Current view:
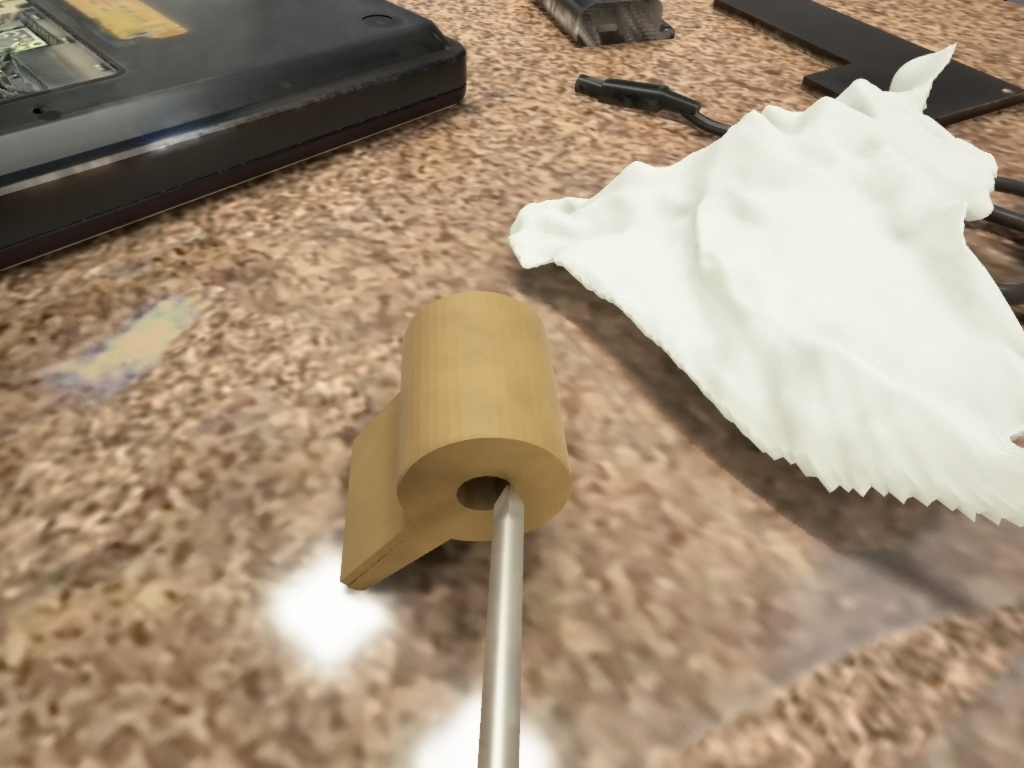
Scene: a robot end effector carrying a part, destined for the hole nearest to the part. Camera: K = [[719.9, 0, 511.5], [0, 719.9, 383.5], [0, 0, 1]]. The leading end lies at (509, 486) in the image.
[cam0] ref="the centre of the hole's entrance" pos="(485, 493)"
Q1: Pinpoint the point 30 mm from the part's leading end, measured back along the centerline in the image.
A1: (504, 639)

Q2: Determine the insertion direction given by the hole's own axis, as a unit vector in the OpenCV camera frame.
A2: [-0.08, -0.71, 0.70]

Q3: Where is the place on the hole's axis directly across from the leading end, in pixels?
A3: (486, 500)

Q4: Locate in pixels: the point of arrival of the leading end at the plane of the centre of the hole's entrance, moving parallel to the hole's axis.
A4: (509, 479)

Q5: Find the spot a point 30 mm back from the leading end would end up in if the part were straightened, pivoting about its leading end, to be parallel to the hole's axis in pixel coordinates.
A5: (526, 655)

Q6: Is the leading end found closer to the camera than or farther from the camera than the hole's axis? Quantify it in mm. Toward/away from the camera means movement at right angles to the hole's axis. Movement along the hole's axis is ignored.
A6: closer, 3.6 mm

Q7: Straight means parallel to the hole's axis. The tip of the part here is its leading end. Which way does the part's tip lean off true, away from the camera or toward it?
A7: Away

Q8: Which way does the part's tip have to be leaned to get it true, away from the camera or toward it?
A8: Toward

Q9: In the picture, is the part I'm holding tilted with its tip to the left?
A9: No

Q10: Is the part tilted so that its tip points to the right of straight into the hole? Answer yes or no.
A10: yes
